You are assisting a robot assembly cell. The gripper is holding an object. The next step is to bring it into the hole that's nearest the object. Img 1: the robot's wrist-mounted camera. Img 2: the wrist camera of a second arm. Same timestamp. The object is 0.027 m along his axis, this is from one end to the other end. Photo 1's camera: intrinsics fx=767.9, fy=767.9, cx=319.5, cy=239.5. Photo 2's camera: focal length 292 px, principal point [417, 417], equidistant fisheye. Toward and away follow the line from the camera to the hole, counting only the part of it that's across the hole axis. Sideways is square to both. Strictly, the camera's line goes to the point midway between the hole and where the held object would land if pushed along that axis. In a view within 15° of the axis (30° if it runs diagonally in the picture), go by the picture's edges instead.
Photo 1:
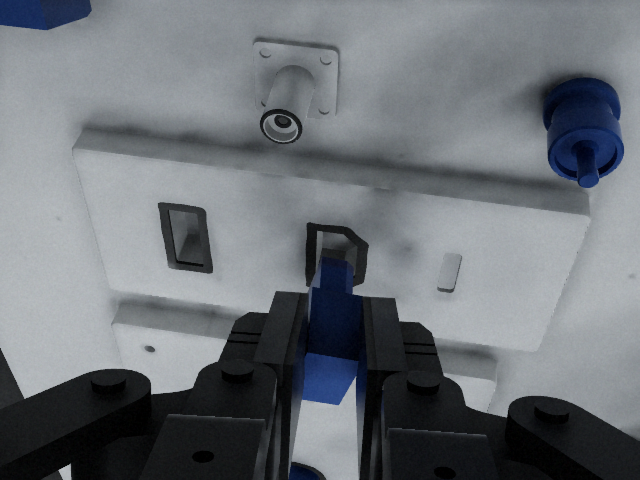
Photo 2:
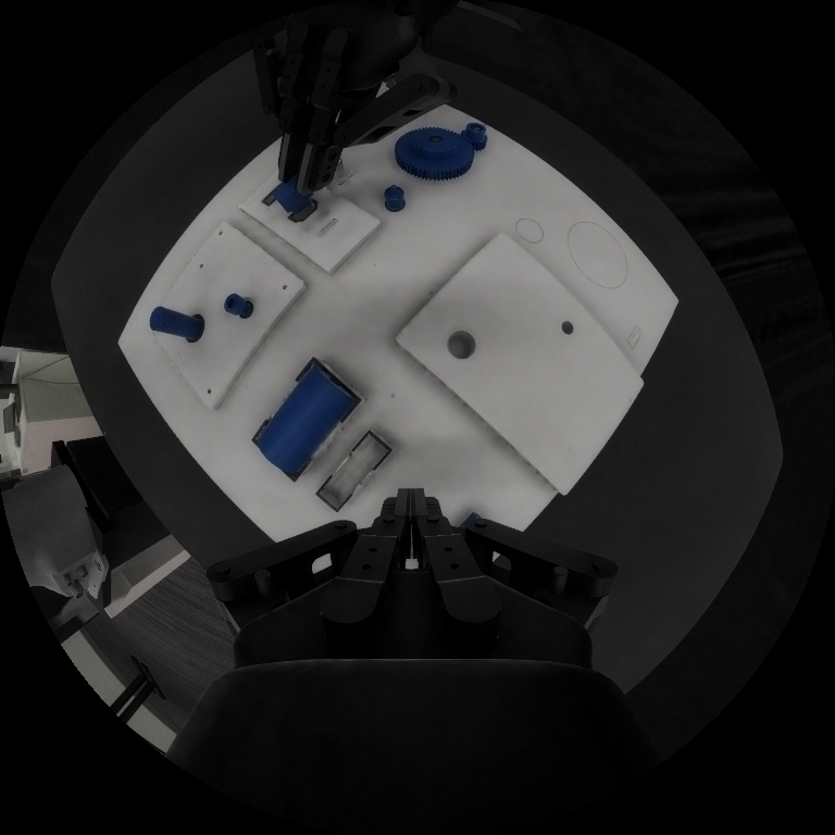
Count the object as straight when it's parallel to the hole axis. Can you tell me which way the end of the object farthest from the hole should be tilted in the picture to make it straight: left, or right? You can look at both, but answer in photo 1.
Left
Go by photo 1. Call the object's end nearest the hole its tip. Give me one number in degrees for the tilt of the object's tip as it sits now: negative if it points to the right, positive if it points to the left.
+6°
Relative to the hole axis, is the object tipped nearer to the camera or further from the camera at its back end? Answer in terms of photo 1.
Further
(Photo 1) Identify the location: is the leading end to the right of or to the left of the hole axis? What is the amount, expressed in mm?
0.3 mm left
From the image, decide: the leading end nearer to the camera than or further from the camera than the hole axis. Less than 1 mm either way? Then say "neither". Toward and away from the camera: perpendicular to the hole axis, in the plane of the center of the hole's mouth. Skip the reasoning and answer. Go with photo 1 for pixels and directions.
neither
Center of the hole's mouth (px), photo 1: [335, 259]
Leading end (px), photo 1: [330, 279]
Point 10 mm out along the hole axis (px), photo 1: [329, 291]
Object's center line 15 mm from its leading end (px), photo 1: [326, 334]
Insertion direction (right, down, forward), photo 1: [0.16, -0.72, 0.68]
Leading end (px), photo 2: [301, 205]
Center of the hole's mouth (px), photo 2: [304, 210]
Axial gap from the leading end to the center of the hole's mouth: 6.6 mm
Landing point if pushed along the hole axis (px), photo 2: [304, 210]
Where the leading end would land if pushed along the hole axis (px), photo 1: [334, 258]
